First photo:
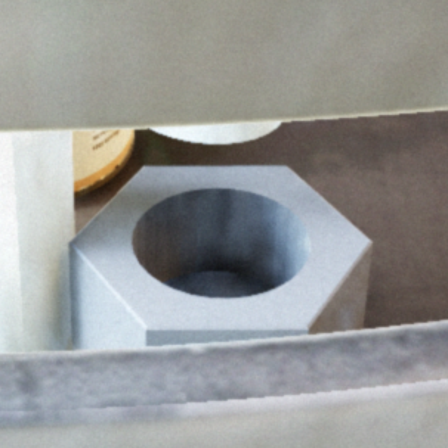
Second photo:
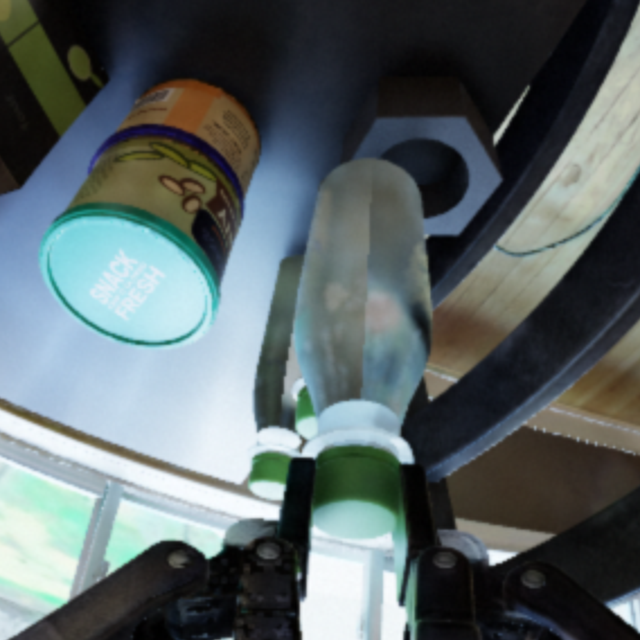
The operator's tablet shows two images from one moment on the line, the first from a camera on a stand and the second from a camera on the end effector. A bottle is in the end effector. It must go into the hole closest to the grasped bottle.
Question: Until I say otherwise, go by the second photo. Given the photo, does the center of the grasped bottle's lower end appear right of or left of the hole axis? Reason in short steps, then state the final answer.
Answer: Leading end at (369, 205), hole at (420, 180)
Gap along the axis ≈ 31.7 mm
Pushed straight in, it lands at (371, 167)
Its miss has a component of 49.3 px left
Scale that way ≈ 1.95 px/mm
Offset = 49.3 / 1.95 = 25.3 mm
So: Left

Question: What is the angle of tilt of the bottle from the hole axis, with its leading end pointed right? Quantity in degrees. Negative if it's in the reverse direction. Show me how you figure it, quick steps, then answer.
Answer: Leading end at (369, 205)
50 mm back along its center line: (366, 269)
If it were straight, that would be at (364, 279)
The difference has a component of 2.1 px right
At about 2.49 px/mm, that's 2.1 / 2.49 = 0.8 mm
Its rear end leans asin(0.8 / 50) = 1° that way, so its leading end points left
So: -1

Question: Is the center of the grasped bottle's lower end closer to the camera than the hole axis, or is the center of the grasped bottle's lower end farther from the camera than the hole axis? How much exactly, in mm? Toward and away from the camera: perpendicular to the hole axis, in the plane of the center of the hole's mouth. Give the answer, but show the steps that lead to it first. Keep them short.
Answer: The second photo: leading end at (369, 205), hole at (420, 180)
The first photo: leading end at (201, 97), hole at (221, 240)
Let g be the gap along the axis, d the offset away from the second photo's camera, and s the offset to the right in the second photo
s ≈ -25.3 mm
In the second photo it looks 10.3 mm out along the axis: 0.57 g + 0.82 d + 0.06 s = 10.3
In the first photo it looks 40.6 mm out along the axis: 0.79 g - 0.34 d - 0.52 s = 40.6
Solving: g = 31.5 mm, d = -7.5 mm
So: Closer, 7.5 mm

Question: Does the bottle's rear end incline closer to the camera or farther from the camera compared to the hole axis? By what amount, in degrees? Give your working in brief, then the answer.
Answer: If it were straight, the bottle would be seen about 37° from end-on
It's seen about 31° from end-on
Its rear end leans 37 - 31 = 6° closer to the camera, so its leading end points farther from the camera
So: Closer, 6°

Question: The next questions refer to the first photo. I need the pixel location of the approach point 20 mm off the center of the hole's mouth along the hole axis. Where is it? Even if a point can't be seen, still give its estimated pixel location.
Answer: (223, 183)

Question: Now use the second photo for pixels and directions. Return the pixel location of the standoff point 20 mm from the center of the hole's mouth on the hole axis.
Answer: (422, 203)

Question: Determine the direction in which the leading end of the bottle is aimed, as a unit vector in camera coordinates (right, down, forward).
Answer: [0.02, -0.53, 0.85]

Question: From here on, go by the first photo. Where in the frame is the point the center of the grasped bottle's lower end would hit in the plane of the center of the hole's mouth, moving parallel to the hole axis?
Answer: (198, 187)

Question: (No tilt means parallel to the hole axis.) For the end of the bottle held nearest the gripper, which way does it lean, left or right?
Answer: right
